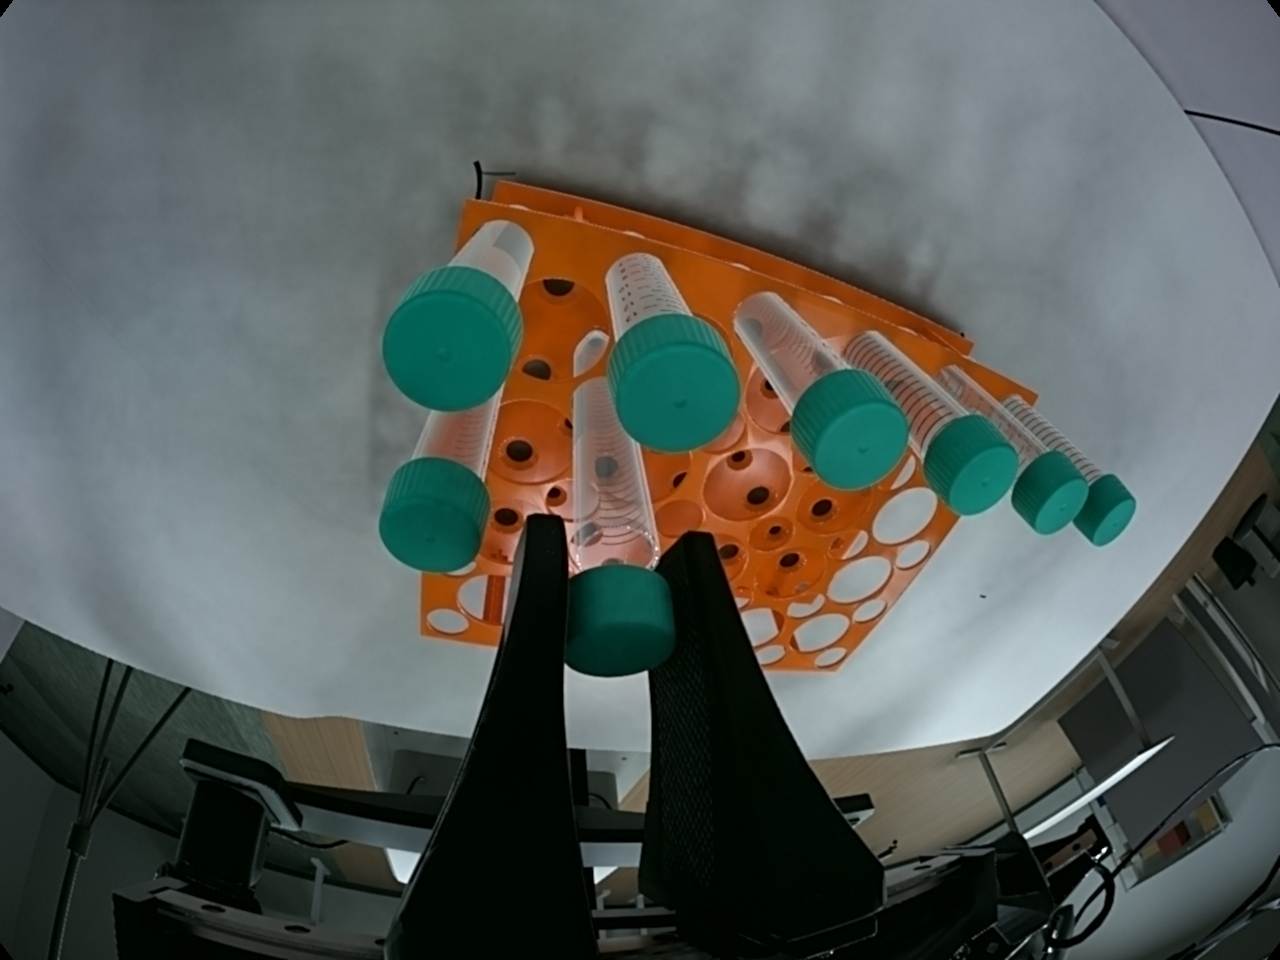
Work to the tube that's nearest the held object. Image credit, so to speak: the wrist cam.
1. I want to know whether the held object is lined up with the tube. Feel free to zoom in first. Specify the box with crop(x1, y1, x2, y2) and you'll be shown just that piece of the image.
crop(470, 450, 700, 680)
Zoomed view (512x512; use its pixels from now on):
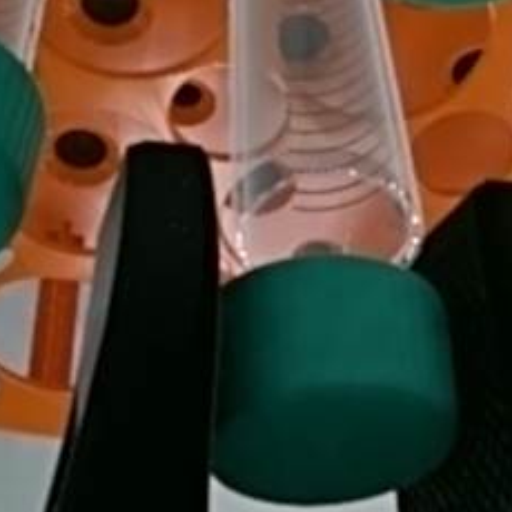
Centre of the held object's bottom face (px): [315, 333]
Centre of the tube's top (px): [328, 238]
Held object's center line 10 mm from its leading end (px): [329, 438]
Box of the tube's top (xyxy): [232, 166, 423, 302]
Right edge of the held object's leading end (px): [445, 317]
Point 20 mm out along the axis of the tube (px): [348, 425]
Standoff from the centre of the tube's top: 0.9 cm
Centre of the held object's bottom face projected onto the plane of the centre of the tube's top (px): [309, 253]
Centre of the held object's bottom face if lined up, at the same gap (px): [336, 317]
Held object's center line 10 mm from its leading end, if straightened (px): [324, 431]

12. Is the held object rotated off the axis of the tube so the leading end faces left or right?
Left

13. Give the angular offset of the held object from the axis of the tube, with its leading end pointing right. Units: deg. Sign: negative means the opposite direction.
-2

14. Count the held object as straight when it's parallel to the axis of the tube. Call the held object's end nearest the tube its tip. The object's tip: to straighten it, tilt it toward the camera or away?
Away, by 6°.

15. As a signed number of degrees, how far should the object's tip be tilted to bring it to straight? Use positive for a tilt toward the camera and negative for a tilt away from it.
-6°

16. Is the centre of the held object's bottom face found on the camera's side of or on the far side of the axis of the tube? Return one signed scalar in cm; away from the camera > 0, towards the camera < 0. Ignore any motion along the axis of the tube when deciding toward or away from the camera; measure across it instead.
0.2

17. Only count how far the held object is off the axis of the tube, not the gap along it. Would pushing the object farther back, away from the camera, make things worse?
Yes
